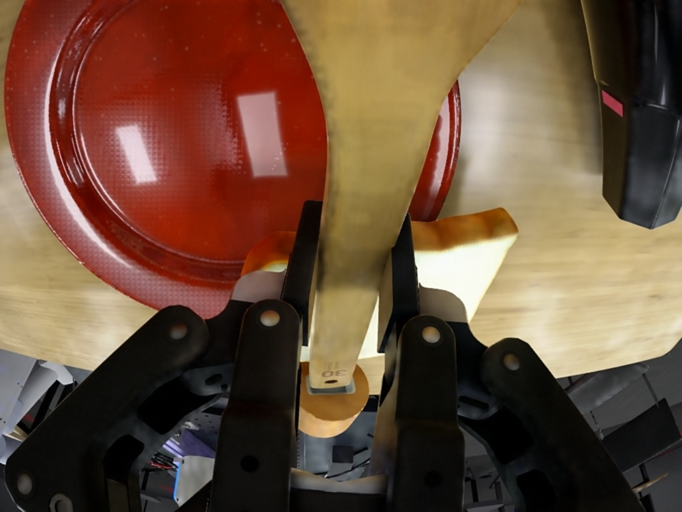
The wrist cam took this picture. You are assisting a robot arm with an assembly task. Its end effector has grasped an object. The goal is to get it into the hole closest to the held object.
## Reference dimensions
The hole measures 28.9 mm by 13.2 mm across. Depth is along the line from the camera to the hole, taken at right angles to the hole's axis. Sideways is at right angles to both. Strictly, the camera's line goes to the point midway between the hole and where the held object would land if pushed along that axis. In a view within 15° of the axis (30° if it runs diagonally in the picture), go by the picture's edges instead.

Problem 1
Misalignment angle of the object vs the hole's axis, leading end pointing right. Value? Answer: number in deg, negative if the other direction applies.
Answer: 5
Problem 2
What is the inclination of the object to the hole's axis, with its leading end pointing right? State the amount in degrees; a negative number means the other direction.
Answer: 5
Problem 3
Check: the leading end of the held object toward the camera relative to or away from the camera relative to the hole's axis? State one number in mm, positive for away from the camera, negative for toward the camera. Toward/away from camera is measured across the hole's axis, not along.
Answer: -8
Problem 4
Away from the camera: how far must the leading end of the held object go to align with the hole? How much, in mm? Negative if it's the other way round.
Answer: 8
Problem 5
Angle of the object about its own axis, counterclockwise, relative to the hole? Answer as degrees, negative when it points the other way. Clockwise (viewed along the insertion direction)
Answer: -1
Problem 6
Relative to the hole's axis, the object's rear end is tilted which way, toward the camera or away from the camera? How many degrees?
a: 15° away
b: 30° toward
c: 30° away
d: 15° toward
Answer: d
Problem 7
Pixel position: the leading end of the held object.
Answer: [329, 382]
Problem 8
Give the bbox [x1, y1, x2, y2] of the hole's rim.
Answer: [308, 375, 353, 393]
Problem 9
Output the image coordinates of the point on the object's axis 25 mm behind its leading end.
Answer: [331, 369]
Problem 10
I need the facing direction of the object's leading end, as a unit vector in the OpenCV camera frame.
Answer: [-0.08, 0.60, 0.80]
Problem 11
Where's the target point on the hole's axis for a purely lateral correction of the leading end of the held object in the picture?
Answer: [336, 374]
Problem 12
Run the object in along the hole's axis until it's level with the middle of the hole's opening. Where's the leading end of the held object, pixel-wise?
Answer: [324, 392]
